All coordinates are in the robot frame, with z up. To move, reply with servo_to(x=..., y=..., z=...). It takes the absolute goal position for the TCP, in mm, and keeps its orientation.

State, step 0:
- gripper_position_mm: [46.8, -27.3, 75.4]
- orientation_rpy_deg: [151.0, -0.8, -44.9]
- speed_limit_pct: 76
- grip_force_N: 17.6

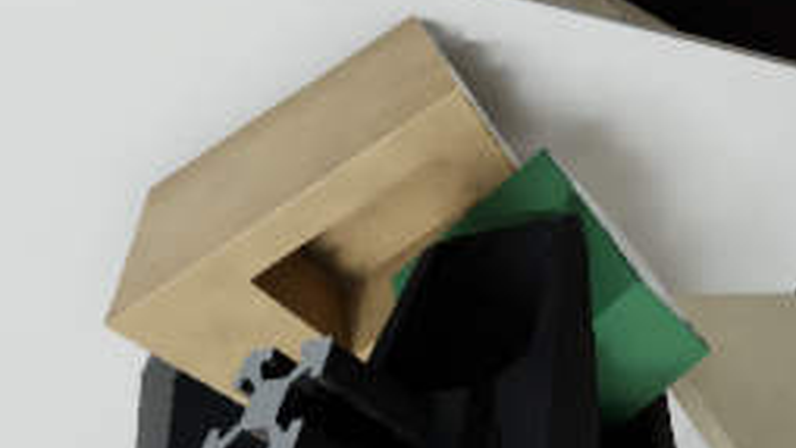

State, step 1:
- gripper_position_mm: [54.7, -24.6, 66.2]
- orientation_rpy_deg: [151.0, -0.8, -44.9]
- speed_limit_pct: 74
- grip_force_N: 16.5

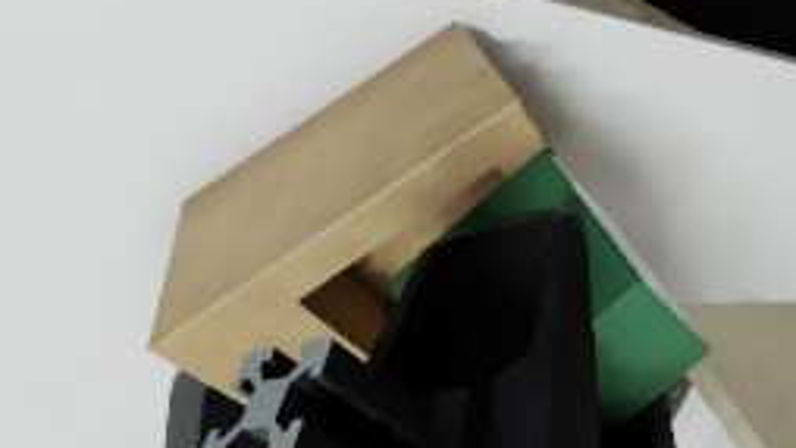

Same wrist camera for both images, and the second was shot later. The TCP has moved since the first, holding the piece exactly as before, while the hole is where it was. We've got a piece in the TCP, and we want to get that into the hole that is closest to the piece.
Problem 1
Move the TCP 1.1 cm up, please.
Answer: servo_to(x=54.7, y=-24.6, z=77.2)
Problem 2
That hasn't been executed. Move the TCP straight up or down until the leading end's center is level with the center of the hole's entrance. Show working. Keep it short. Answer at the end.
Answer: Now at [54.7, -24.6, 66.2]
Move by [0.0, 0.0, -1.2]
x: 54.7 + 0.0 = 54.7
y: -24.6 + 0.0 = -24.6
z: 66.2 - 1.2 = 65.0
So: servo_to(x=54.7, y=-24.6, z=65.0)
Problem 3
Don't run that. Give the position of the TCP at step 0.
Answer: [46.8, -27.3, 75.4]
